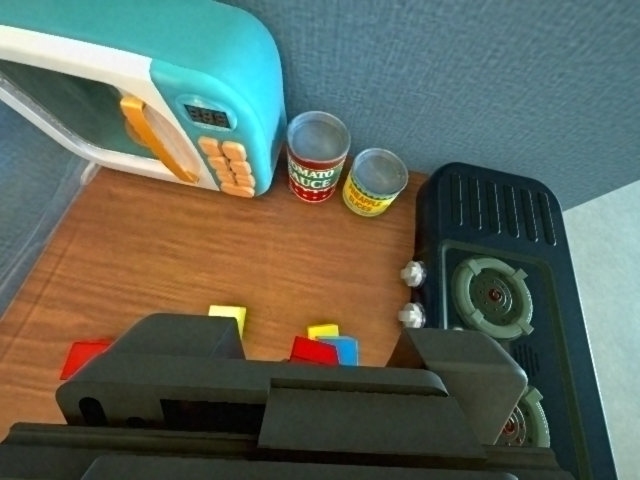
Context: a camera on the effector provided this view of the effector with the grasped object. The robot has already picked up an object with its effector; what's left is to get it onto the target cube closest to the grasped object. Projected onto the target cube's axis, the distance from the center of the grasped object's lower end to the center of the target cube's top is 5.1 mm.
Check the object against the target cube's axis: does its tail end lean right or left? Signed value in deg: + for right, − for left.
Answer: -4.6
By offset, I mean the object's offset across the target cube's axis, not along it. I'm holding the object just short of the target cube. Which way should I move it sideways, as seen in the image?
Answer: Right.
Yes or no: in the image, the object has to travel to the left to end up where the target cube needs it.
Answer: No
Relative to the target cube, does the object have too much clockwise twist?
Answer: Yes.
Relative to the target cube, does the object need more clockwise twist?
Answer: No.
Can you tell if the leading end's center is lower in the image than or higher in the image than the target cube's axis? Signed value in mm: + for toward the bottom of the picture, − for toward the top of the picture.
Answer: -0.8
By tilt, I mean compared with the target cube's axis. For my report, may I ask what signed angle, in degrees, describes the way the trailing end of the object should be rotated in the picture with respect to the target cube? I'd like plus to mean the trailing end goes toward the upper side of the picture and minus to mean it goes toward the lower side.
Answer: +15.3°
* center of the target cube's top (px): x=338, y=361
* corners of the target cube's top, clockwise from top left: x=318, y=338, x=357, y=339, x=358, y=384, x=316, y=384
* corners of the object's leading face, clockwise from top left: x=295, y=334, x=336, y=345, x=325, y=389, x=284, y=378
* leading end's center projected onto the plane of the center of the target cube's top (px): x=310, y=360
